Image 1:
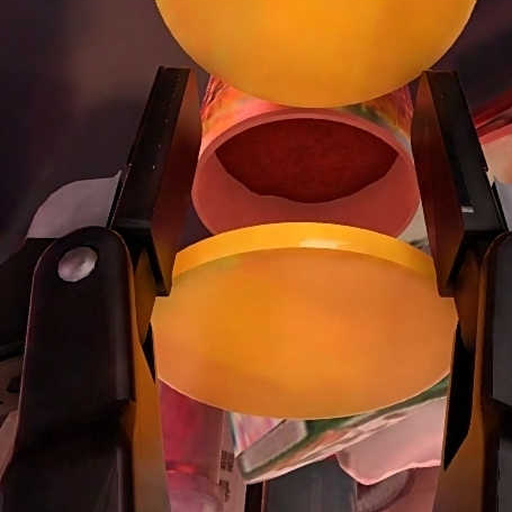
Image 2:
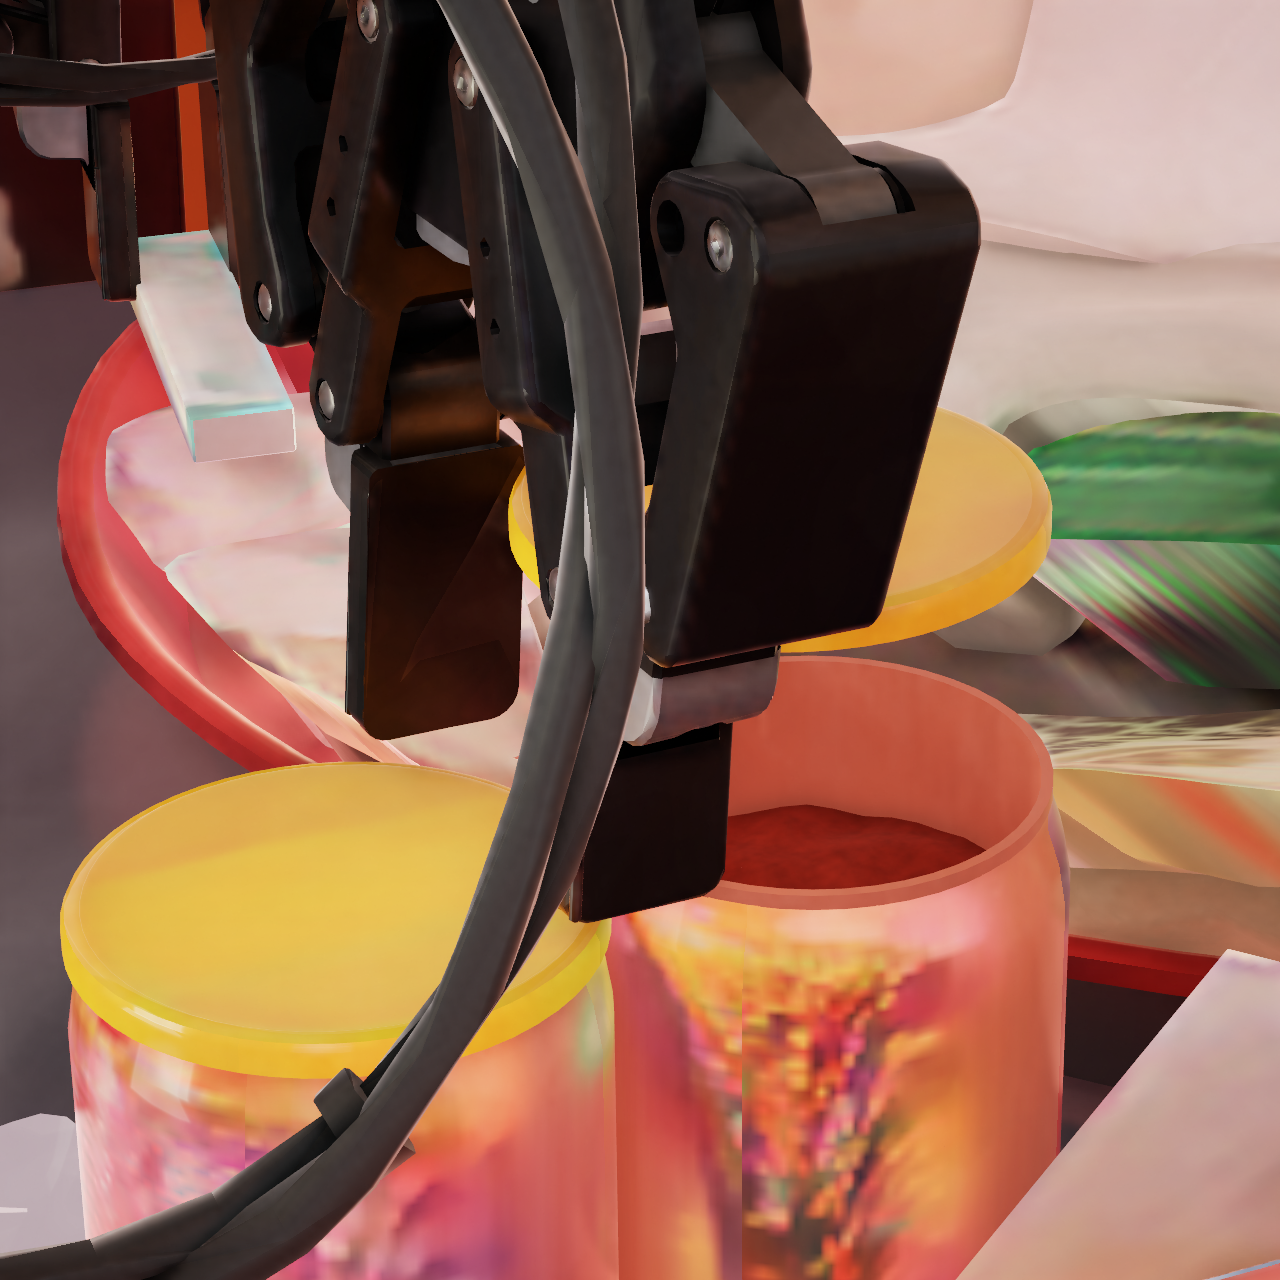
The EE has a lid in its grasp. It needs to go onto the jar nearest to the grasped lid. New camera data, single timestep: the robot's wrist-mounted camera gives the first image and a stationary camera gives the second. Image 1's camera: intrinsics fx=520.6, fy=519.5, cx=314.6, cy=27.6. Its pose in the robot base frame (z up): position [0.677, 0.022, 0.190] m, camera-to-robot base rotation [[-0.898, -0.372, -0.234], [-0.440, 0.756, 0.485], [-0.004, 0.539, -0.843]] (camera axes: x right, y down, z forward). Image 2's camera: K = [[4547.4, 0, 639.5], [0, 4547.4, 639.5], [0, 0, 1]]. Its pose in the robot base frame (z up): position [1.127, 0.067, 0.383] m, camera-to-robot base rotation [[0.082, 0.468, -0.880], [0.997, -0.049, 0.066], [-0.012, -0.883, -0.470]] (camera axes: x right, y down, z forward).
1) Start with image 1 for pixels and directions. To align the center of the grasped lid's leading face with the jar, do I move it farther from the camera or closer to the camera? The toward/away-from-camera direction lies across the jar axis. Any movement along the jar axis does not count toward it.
farther
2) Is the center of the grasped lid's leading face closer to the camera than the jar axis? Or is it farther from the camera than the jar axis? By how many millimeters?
closer, 4.9 mm
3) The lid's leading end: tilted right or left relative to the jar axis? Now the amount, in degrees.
left, 0.6°
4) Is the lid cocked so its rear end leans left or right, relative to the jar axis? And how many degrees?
right, 0.6°
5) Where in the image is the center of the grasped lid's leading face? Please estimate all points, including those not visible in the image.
(301, 325)
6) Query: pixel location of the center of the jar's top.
(306, 199)
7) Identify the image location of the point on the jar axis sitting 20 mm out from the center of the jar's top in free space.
(304, 267)
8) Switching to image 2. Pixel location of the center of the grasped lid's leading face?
(779, 526)
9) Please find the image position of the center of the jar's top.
(810, 770)
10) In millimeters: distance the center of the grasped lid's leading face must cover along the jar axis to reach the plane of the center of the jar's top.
35.9 mm
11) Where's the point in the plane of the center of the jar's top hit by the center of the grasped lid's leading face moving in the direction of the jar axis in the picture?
(779, 780)
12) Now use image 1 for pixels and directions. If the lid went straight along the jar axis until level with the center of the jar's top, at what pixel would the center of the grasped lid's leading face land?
(305, 186)
